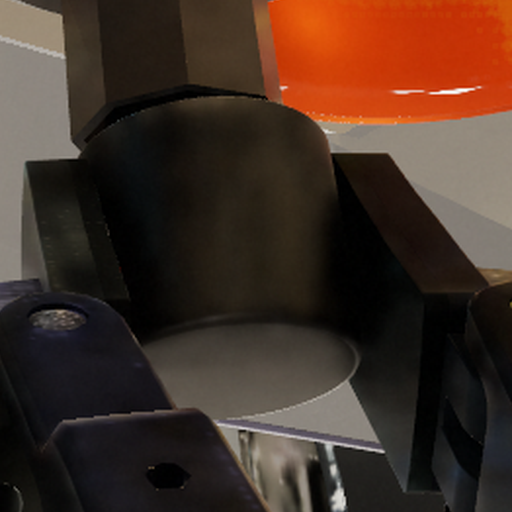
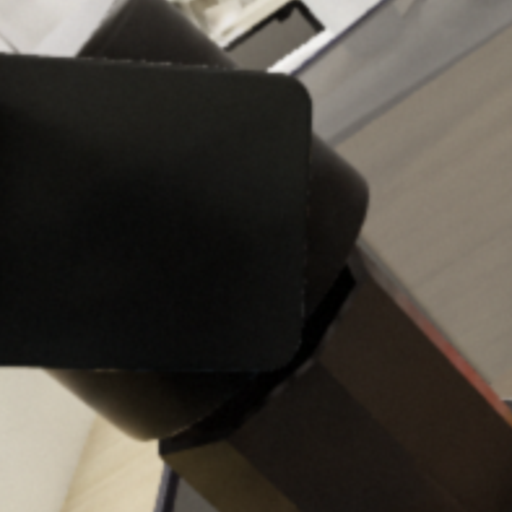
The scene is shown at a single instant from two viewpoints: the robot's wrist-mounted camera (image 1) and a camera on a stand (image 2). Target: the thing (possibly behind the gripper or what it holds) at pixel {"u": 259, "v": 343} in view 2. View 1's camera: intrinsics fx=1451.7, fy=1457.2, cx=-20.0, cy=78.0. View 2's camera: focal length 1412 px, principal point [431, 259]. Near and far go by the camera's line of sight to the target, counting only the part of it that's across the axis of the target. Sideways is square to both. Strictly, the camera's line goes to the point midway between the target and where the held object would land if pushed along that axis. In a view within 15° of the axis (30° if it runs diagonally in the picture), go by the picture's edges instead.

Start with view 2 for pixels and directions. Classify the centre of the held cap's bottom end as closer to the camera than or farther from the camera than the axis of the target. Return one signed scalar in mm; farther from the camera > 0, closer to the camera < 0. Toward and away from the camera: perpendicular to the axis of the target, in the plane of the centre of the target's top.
3

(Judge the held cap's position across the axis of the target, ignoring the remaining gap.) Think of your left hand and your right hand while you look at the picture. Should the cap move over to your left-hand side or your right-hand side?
It should move over to the left-hand side.

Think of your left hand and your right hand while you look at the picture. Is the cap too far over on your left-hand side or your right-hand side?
It's too far over on the right-hand side.

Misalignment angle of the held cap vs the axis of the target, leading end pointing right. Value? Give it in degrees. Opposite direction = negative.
4
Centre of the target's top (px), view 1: [178, 136]
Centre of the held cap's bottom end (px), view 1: [199, 163]
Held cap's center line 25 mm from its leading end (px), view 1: [225, 364]
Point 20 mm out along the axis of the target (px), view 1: [196, 298]
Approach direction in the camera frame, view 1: [-0.03, -0.87, 0.48]
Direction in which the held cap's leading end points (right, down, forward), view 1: [-0.03, -0.84, 0.55]
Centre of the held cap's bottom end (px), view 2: [245, 303]
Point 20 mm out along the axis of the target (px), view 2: [95, 178]
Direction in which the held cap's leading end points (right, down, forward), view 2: [0.67, 0.64, 0.39]
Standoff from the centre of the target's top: 3 mm
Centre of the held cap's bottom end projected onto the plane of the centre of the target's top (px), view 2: [265, 323]
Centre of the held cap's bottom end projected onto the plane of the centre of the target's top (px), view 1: [197, 144]
